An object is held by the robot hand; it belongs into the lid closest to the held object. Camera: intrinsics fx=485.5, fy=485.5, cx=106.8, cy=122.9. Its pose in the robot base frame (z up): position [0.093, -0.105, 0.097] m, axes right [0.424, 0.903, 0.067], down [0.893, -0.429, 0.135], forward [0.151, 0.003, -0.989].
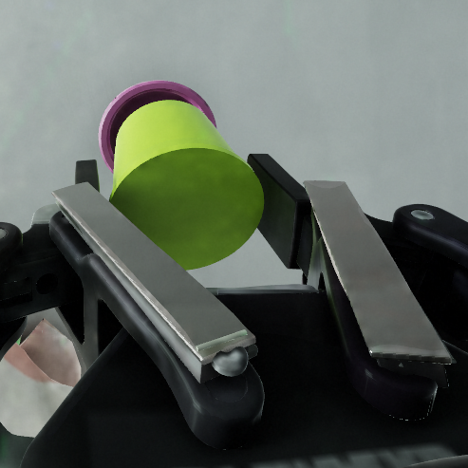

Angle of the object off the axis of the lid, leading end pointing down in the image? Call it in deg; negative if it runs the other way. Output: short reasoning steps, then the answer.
Leading end at x=164, y=141
30 mm back along its center line: x=180, y=182
If it were straight, that would be at x=181, y=156
The difference has a component of 26.8 px down in the image
At about 2.98 px/mm, that's 26.8 / 2.98 = 9.0 mm
Its tail end leans asin(9.0 / 30) = 17° that way, so its leading end points up in the image
Answer: -17
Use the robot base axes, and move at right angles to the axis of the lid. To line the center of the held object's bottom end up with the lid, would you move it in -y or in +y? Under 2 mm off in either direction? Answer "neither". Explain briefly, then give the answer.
Move right ≈ 1.2 mm, along [0.42, 0.91, 0.00]
Move down in the image ≈ 1.6 mm, along [0.91, -0.42, 0.00]
y: 1.2 × 0.91 + 1.6 × -0.42 = 0.4 mm
Answer: neither
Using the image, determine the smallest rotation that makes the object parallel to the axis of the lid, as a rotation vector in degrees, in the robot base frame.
[-7, -16, 0]
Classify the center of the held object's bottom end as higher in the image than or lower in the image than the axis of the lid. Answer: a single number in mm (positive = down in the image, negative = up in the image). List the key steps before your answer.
Leading end at x=164, y=141, lid at x=158, y=137
Gap along the axis ≈ 18.6 mm
Pushed straight in, it lands at x=156, y=133
Its miss has a component of 3.7 px up in the image
Scale that way ≈ 2.32 px/mm
Offset = 3.7 / 2.32 = 1.6 mm
Answer: -1.6
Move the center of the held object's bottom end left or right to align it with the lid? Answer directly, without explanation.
Right
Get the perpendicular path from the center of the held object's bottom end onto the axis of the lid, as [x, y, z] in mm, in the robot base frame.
[1.9, 0.4, 0.0]
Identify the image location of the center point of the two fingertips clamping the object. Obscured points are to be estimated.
x=168, y=179
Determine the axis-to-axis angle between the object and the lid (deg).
17°
